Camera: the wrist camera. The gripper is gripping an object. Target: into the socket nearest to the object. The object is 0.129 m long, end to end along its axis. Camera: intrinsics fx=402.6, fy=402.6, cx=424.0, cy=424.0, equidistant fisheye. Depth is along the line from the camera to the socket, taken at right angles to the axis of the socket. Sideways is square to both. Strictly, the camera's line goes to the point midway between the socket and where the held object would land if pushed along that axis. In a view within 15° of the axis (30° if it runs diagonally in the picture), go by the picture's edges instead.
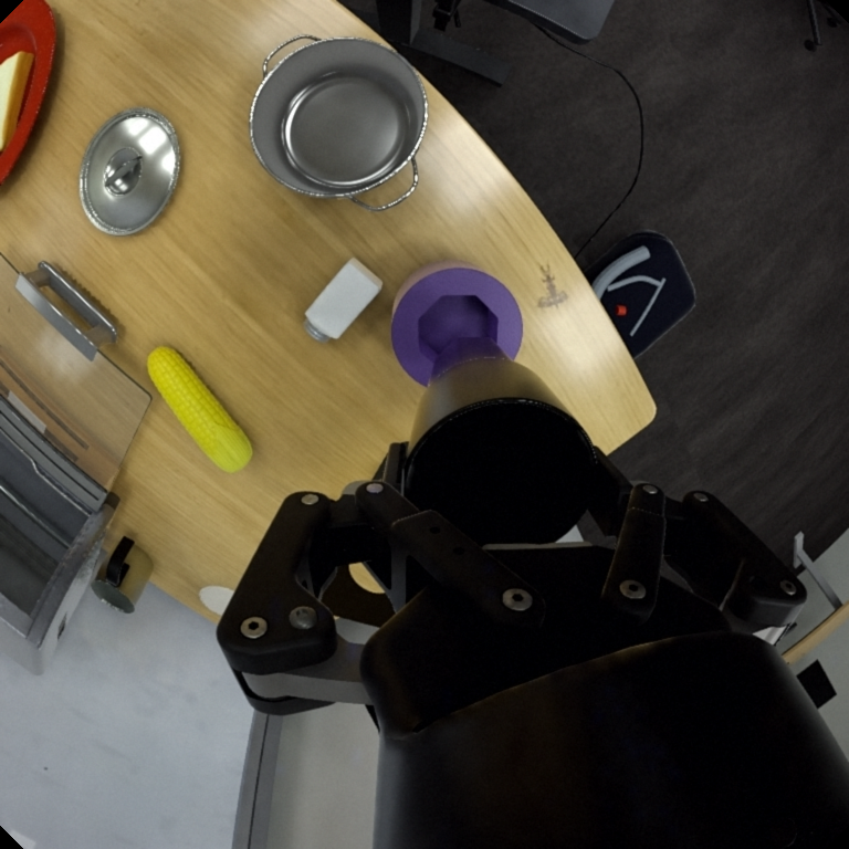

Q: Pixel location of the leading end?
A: (472, 373)
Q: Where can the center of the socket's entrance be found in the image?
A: (458, 334)
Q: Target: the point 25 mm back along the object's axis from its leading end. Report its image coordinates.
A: (476, 387)
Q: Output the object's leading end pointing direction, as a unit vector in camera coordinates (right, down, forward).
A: [0.02, -0.45, 0.89]
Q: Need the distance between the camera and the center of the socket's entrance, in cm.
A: 30.5 cm
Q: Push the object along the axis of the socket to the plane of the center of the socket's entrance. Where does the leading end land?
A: (462, 348)
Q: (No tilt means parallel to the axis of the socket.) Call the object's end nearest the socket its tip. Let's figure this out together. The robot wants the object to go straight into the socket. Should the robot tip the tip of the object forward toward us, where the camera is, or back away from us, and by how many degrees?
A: Forward toward us, 5 degrees.
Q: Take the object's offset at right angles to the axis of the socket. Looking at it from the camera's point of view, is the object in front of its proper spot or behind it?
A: behind
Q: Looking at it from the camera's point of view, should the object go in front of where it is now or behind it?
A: front
